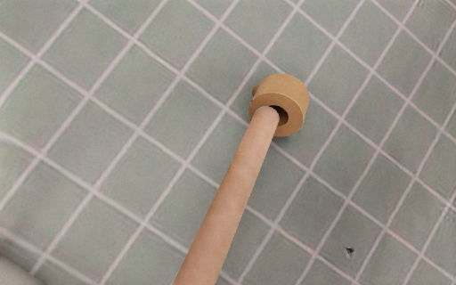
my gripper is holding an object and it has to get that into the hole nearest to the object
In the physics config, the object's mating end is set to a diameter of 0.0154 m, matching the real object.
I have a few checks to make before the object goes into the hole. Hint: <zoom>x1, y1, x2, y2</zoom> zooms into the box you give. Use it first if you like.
<zoom>200, 90, 300, 190</zoom>
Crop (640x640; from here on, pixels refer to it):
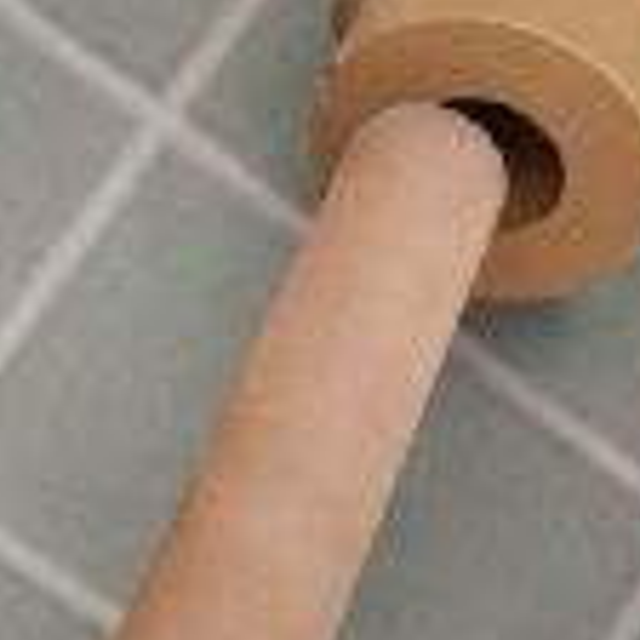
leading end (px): (436, 150)
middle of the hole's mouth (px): (480, 167)
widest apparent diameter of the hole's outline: 171 px
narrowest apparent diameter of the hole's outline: 129 px
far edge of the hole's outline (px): (456, 225)
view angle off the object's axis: 42 degrees
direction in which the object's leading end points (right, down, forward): [0.35, -0.68, 0.65]
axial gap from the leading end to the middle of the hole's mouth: 0.6 mm
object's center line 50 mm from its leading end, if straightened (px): (276, 537)
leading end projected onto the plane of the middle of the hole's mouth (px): (438, 147)
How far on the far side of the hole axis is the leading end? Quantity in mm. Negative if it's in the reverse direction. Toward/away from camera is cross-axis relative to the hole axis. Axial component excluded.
-0.4
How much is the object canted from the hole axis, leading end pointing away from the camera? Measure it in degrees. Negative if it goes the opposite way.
-1
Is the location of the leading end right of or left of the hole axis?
left
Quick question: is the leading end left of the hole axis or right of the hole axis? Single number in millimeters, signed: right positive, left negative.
-4.4
